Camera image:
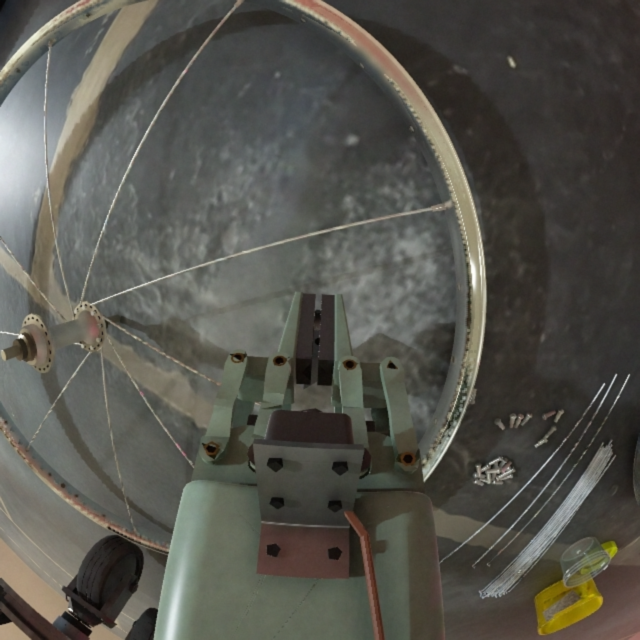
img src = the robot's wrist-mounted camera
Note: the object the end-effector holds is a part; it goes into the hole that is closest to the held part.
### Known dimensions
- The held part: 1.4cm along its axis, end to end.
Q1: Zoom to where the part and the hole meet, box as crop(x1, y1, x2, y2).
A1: crop(270, 290, 370, 390)
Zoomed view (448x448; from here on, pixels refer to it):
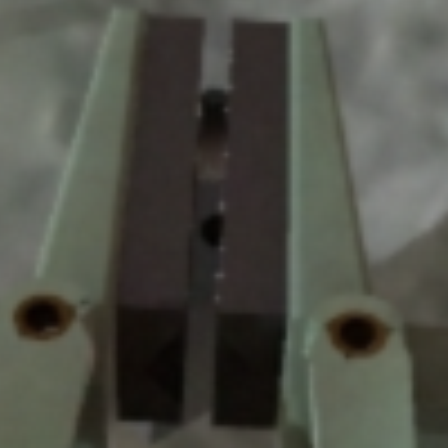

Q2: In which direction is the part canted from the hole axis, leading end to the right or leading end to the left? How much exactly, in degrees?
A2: Right, 1.3 degrees

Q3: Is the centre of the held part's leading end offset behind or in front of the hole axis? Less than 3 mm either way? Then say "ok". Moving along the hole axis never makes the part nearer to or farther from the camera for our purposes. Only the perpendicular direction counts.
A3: Behind

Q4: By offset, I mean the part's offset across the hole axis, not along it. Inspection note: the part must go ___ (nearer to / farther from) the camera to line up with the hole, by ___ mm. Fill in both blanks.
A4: Nearer to, 4.1 mm

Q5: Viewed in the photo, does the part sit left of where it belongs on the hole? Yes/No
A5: Yes

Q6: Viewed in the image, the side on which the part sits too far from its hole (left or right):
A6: Left

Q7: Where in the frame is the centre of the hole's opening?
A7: (223, 231)

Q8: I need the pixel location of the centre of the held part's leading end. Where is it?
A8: (210, 170)

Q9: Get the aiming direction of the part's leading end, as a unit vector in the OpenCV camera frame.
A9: [-0.05, 0.76, 0.65]

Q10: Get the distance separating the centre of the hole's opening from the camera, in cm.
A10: 20.6 cm

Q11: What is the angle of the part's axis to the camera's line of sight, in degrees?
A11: 48.4 degrees

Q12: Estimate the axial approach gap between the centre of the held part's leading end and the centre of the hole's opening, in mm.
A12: 7.9 mm

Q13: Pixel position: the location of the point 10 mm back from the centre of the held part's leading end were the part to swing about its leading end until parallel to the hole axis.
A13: (215, 116)

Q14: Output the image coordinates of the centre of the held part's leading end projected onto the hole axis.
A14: (227, 191)

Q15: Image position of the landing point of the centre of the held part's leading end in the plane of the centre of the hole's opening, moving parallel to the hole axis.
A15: (206, 210)
